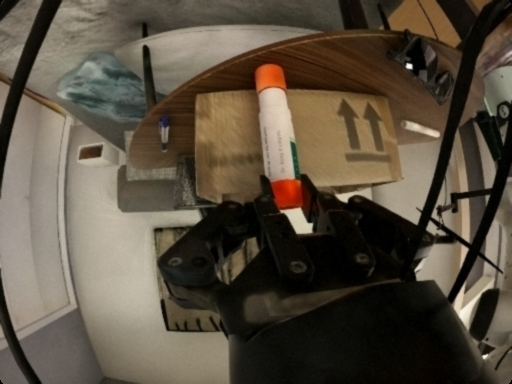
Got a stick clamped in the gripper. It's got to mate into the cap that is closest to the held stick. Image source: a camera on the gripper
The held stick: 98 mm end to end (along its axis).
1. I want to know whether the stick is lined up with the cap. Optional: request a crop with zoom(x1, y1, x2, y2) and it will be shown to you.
zoom(210, 40, 350, 180)
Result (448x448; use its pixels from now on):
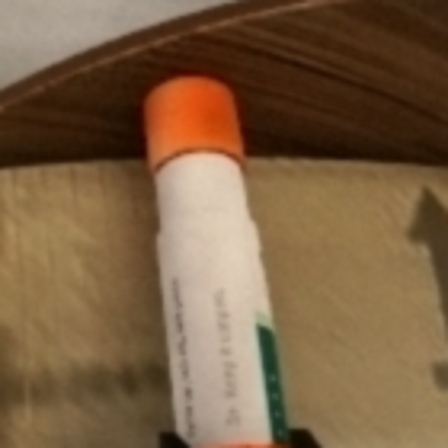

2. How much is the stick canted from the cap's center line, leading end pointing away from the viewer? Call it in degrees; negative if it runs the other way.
6

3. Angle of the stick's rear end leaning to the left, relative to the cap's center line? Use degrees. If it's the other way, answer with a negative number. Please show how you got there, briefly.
Leading end at [198, 177]
50 mm back along its center line: [221, 342]
If it were straight, that would be at [219, 349]
The difference has a component of 2.4 px to the right
At about 4.0 px/mm, that's 2.4 / 4.0 = 0.6 mm
Its rear end leans asin(0.6 / 50) = 1° that way, so its leading end points to the left
Answer: -1

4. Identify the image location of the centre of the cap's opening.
[198, 172]

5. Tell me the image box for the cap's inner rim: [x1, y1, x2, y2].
[155, 149, 241, 192]

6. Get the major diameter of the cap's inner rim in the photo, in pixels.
88

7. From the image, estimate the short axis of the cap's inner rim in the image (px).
42

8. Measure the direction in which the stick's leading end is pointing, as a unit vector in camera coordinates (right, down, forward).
[-0.09, -0.98, 0.18]

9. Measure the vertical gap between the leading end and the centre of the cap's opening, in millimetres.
1.9

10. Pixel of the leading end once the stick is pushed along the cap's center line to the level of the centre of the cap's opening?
[197, 172]

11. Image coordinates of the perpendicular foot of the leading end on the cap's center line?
[199, 177]
